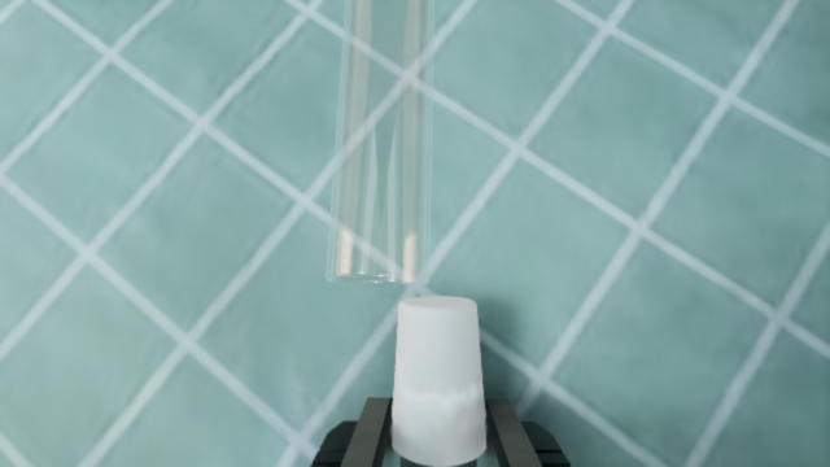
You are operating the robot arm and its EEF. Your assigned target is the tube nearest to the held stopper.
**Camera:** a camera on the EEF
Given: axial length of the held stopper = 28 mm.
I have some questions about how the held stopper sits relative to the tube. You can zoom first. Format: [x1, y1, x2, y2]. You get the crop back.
[210, 117, 560, 467]
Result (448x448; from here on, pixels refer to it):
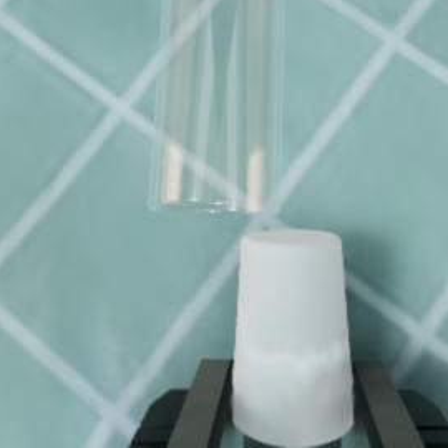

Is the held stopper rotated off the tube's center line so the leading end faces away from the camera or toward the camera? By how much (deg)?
Toward, 9.6°

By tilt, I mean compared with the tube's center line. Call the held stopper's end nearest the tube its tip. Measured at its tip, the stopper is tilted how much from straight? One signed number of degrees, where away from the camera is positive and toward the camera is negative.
-9.6°

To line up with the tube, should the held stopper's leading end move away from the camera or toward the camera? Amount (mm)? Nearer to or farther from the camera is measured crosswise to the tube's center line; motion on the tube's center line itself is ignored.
Can't tell exactly from this view: somewhere between 7.0 mm toward and 4.0 mm away. A closer look or another angle would help.

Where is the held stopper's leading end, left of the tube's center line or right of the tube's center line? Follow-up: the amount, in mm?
Right, 11.9 mm

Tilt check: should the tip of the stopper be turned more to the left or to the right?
right

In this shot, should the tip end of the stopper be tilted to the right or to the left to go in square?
It should be tilted to the right.

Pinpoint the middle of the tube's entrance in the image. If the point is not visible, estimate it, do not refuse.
(214, 210)

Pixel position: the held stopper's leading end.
(291, 235)

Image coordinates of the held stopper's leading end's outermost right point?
(340, 235)

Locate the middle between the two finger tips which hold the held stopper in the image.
(292, 435)

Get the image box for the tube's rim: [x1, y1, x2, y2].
[154, 206, 274, 214]

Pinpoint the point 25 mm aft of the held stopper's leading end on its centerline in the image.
(292, 393)

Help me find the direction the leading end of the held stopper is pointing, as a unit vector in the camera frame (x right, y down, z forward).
[-0.01, -1.00, 0.02]

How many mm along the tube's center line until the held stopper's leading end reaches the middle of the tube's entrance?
3.3 mm

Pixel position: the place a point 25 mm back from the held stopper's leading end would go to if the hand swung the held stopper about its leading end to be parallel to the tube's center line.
(288, 404)
